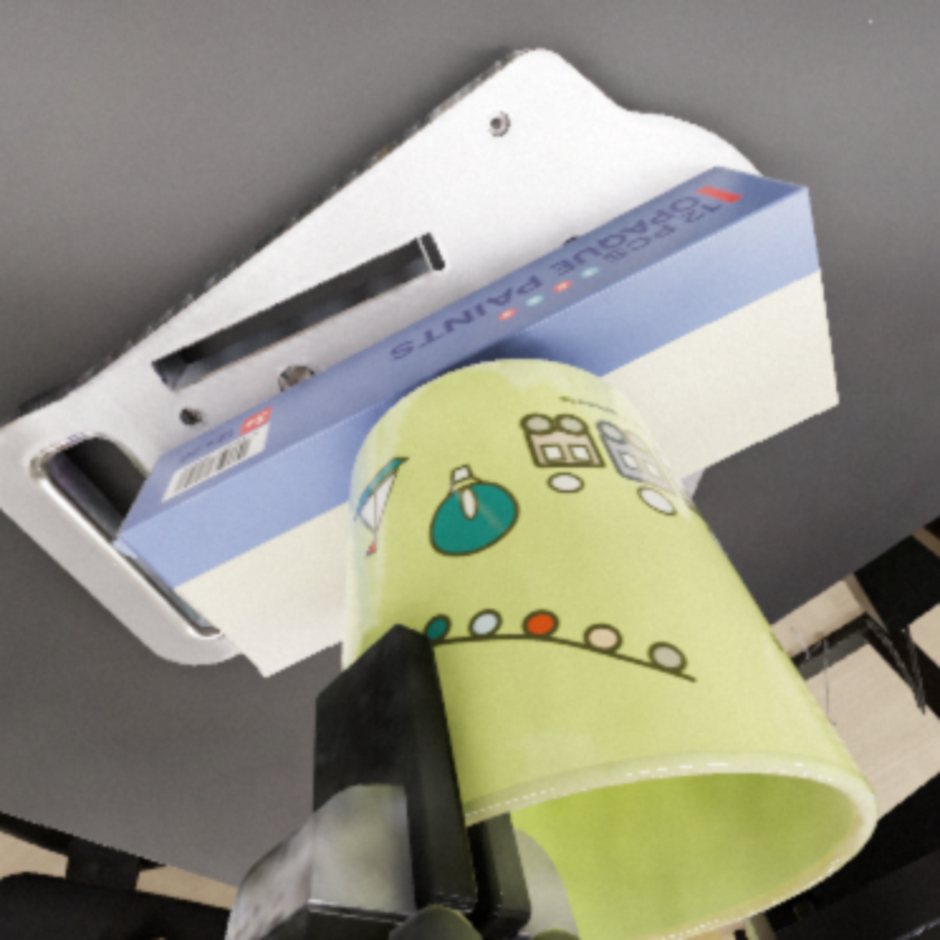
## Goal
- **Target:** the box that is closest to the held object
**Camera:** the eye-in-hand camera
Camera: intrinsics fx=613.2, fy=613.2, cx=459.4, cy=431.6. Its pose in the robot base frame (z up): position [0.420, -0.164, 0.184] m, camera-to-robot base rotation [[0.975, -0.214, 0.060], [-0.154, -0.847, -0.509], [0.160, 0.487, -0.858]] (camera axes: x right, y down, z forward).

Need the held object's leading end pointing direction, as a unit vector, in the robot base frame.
[0.06, 0.13, -0.99]

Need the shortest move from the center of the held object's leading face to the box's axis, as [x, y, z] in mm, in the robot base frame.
[-0.5, 0.0, 0.0]

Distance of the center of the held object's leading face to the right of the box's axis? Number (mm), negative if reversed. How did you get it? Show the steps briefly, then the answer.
Leading end at (501, 485), box at (493, 468)
Gap along the axis ≈ 9.1 mm
Pushed straight on, it lands at (495, 467)
Its miss has a component of 1.8 px to the right
Scale that way ≈ 3.4 px/mm
Offset = 1.8 / 3.4 = 0.5 mm
Answer: 0.5

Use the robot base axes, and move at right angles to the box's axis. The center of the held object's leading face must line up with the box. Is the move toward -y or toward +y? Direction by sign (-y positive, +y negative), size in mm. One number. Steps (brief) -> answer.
Move to the right ≈ -0.5 mm, along [0.98, 0.18, 0.00]
Move further from the camera ≈ 0.0 mm, along [0.18, -0.98, 0.00]
y: -0.5 × 0.18 + 0.0 × -0.98 = -0.1 mm
Answer: 0.1

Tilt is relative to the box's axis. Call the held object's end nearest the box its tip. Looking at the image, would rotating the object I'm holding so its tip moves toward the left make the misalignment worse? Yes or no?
No

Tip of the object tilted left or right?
Right

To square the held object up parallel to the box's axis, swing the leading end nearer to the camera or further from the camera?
further

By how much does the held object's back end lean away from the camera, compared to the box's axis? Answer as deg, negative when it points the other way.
7

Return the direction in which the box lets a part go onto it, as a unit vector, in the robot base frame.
[0.00, 0.00, -1.00]

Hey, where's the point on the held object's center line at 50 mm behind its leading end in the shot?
(541, 640)

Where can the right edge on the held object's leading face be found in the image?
(646, 439)

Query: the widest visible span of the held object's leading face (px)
300 px

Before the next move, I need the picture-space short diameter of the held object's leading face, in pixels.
219 px

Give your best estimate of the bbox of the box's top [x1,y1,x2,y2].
[108, 178, 841, 680]

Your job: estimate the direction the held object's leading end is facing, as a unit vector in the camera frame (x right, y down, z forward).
[-0.12, -0.61, 0.79]

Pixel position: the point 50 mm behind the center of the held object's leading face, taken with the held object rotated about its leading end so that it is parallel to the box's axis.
(553, 618)
